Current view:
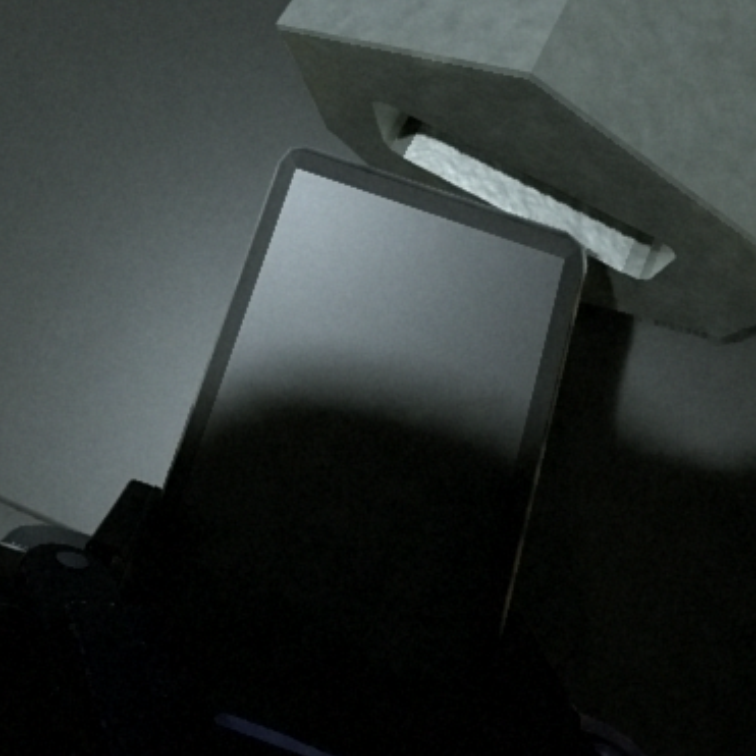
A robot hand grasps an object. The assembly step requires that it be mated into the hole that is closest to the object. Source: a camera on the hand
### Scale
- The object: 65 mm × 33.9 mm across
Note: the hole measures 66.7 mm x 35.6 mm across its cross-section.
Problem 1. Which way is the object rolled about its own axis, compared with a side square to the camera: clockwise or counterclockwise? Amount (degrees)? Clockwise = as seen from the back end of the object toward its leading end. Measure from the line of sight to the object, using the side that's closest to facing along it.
Counterclockwise, 1°
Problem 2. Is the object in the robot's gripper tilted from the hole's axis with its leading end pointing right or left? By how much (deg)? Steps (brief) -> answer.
Leading end at [434, 190]
50 mm back along its center line: [362, 436]
If it were straight, that would be at [313, 419]
The difference has a component of 50.4 px right
At about 5.26 px/mm, that's 50.4 / 5.26 = 9.6 mm
Its back end leans asin(9.6 / 50) = 11° that way, so its leading end points left
Answer: Left, 11°
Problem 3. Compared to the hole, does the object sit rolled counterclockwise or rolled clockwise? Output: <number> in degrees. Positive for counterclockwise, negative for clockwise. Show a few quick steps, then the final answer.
Across its leading end, its midline runs from [302, 146] to [575, 237]
Matched to the hole, that would run from [306, 148] to [577, 237]
So it's rolled about 6° clockwise
Answer: -6
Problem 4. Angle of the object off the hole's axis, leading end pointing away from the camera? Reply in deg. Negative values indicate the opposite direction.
-10
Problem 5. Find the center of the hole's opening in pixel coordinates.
[509, 191]
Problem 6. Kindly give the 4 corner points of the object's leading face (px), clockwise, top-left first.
[289, 138], [589, 238], [564, 236], [314, 152]
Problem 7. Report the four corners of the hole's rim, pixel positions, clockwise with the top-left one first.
[369, 94], [682, 251], [643, 283], [385, 147]
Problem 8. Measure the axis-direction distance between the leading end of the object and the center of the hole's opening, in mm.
7.8 mm
